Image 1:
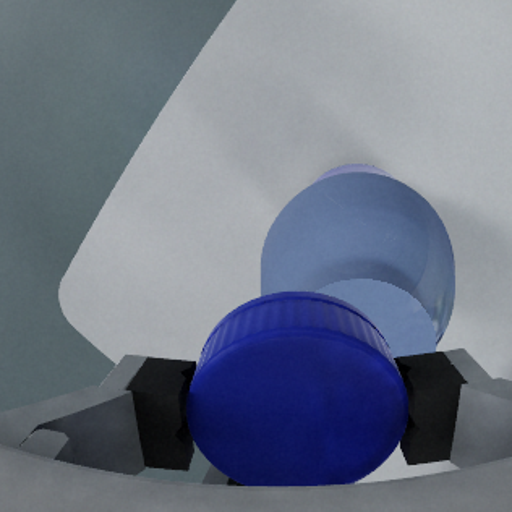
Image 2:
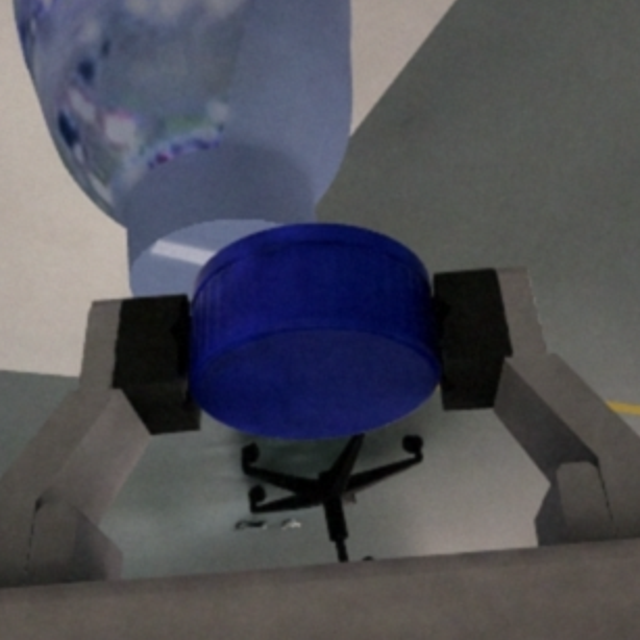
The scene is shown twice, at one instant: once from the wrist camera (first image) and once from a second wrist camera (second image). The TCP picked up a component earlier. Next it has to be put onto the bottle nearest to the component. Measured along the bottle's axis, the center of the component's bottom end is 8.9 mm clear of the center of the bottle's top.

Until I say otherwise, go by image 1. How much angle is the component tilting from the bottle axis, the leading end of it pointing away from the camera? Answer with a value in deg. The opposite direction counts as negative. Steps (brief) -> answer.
Leading end at (295, 377)
10 mm back along its center line: (296, 402)
If it were straight, that would be at (289, 400)
The difference has a component of 0.6 px away from the camera
At about 4.2 px/mm, that's 0.6 / 4.2 = 0.1 mm
Its tail end leans asin(0.1 / 10) = 1° that way, so its leading end points towards the camera
Answer: -1
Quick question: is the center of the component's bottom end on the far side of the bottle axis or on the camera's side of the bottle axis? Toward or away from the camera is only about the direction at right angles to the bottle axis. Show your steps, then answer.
Image 1: leading end at (295, 377), bottle at (360, 349)
Image 2: leading end at (312, 296), bottle at (230, 279)
Let g be the gap along the axis, d the offset away from image 1's camera, and s the offset to the right in image 1
s ≈ -13.3 mm
In image 1 it looks 5.4 mm out along the axis: 0.43 g + 0.89 d + 0.14 s = 5.4
In image 2 it looks 5.0 mm out along the axis: 0.82 g - 0.57 d + 0.01 s = 5.0
Solving: g = 8.9 mm, d = 3.8 mm
Answer: far side
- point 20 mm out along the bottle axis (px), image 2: (245, 377)
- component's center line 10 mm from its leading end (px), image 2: (315, 347)
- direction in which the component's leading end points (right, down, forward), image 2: [-0.07, -0.82, 0.57]
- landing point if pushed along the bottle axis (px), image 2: (303, 255)
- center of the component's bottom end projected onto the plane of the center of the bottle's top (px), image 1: (300, 359)
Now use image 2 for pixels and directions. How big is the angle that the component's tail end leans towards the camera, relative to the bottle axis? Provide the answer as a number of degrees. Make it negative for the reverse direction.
1
